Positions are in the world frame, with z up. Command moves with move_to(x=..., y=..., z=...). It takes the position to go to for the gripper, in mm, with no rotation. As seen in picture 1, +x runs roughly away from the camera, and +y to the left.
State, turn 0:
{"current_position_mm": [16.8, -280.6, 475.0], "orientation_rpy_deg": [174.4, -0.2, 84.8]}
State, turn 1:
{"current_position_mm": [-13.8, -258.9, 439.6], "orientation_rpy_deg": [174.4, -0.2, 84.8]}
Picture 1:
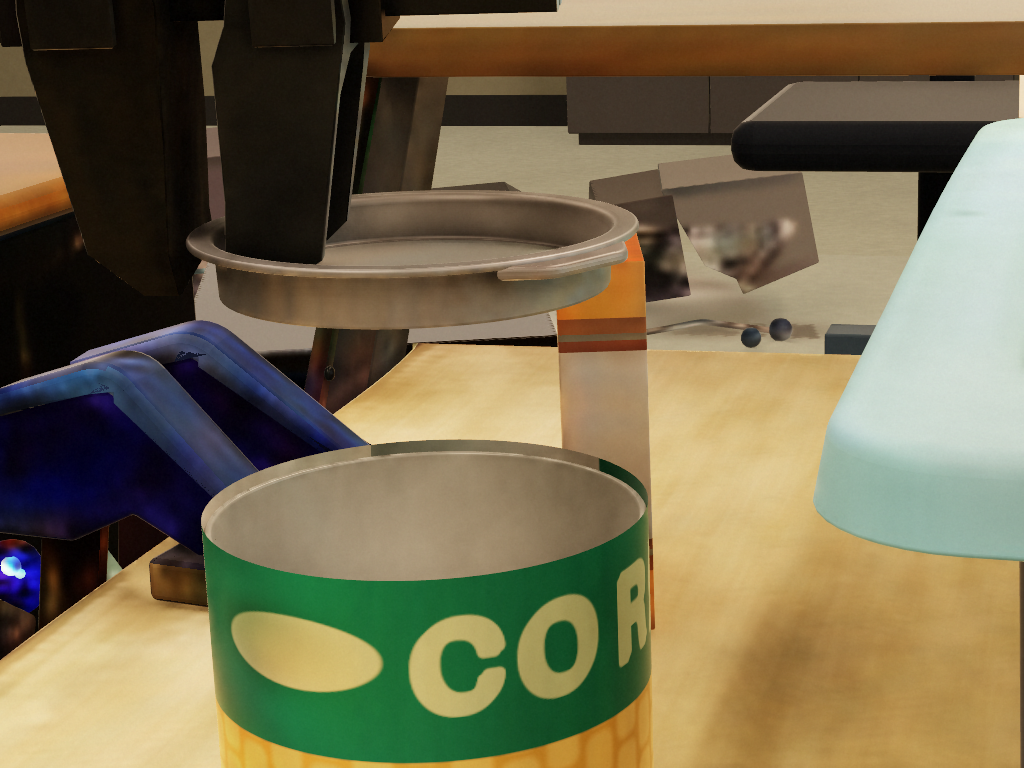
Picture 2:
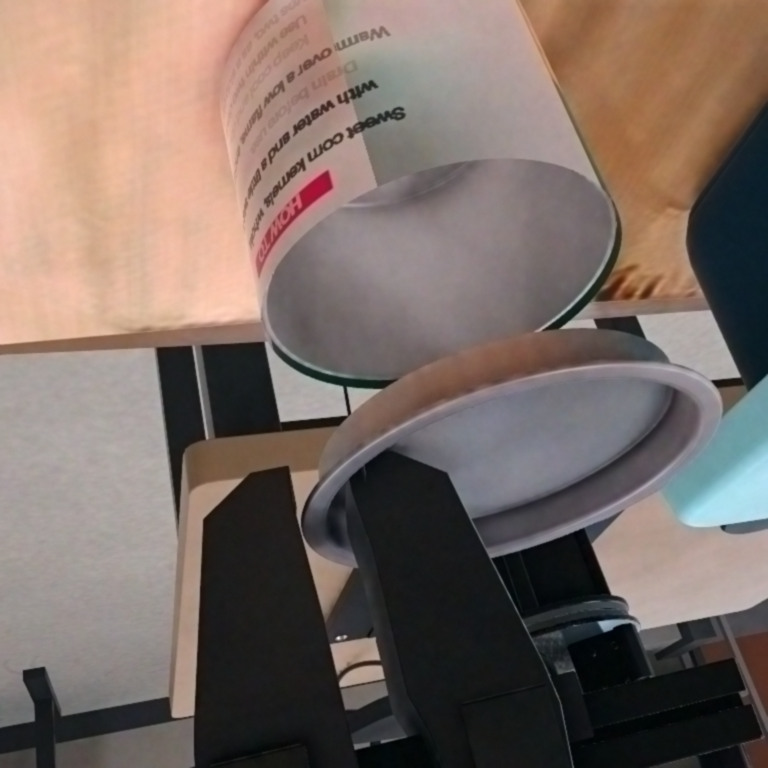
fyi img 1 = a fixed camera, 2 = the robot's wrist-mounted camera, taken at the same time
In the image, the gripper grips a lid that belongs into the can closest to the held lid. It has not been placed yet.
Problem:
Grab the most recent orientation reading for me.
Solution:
[174.4, -0.2, 84.8]

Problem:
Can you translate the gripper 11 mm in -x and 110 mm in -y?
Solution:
move_to(x=-24.8, y=-368.9, z=439.6)

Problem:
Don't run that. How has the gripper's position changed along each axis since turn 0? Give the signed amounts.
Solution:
[-30.6, 21.7, -35.4]

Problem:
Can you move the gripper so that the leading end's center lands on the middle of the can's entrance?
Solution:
move_to(x=-18.7, y=-259.2, z=406.3)
